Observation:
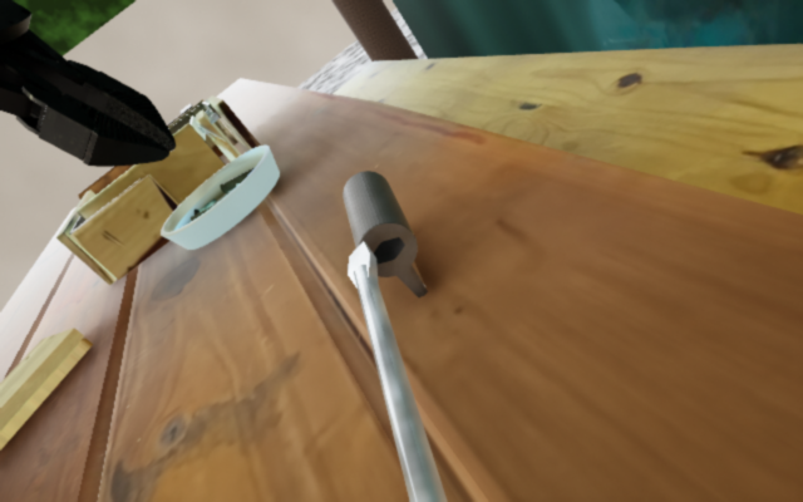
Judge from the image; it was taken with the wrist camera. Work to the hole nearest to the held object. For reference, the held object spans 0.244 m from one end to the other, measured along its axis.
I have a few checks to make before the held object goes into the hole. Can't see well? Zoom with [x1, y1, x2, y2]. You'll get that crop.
[300, 180, 450, 330]
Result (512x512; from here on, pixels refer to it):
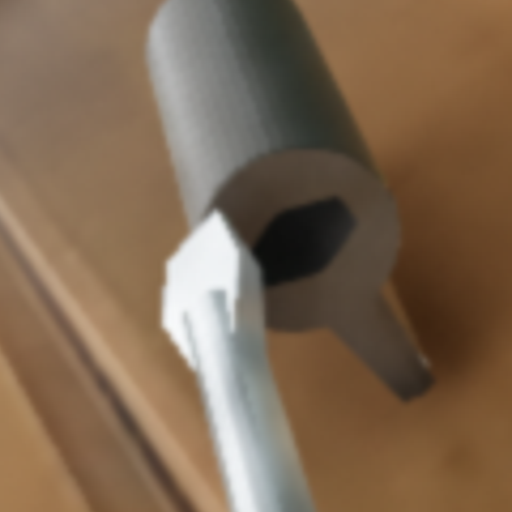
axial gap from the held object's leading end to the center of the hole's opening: 2 mm
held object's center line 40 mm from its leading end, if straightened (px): (254, 461)
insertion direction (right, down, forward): [-0.18, -0.42, 0.89]
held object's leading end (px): (195, 239)
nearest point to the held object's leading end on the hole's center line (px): (303, 250)
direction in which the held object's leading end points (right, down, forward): [-0.19, -0.42, 0.89]
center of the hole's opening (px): (300, 242)
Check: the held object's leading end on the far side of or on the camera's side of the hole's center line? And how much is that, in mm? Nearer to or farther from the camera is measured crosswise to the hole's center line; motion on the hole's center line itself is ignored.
camera's side, 4 mm
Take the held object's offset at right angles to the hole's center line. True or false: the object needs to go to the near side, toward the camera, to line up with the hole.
False
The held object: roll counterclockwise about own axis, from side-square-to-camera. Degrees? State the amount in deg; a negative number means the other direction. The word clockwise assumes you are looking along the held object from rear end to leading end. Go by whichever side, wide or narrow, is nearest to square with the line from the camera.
33.0
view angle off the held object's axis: 26.0 degrees
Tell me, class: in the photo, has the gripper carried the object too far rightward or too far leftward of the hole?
It has carried it too far leftward.
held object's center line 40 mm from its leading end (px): (259, 462)
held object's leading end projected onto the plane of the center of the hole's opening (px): (194, 231)
